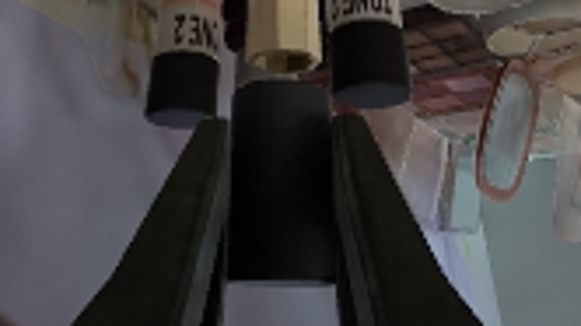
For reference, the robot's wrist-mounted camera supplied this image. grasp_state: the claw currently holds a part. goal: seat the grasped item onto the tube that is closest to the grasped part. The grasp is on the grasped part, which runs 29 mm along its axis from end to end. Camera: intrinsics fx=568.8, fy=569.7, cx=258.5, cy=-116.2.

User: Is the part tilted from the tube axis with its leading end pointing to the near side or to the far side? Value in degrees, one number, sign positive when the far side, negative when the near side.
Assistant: 1
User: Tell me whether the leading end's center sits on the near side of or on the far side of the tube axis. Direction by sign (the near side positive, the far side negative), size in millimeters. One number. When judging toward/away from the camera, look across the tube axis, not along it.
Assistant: -1.8
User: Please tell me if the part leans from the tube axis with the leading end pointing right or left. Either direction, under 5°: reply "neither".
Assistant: neither
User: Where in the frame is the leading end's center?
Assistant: [281, 94]
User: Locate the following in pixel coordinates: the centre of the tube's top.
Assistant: [283, 62]
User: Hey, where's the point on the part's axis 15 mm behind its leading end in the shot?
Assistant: [281, 183]
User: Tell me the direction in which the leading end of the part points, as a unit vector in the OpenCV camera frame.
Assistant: [0.02, -0.79, 0.62]
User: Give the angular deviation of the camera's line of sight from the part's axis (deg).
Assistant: 72
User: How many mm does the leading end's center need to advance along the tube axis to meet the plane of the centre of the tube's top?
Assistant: 5.4 mm
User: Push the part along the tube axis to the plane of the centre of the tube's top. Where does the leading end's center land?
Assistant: [281, 66]
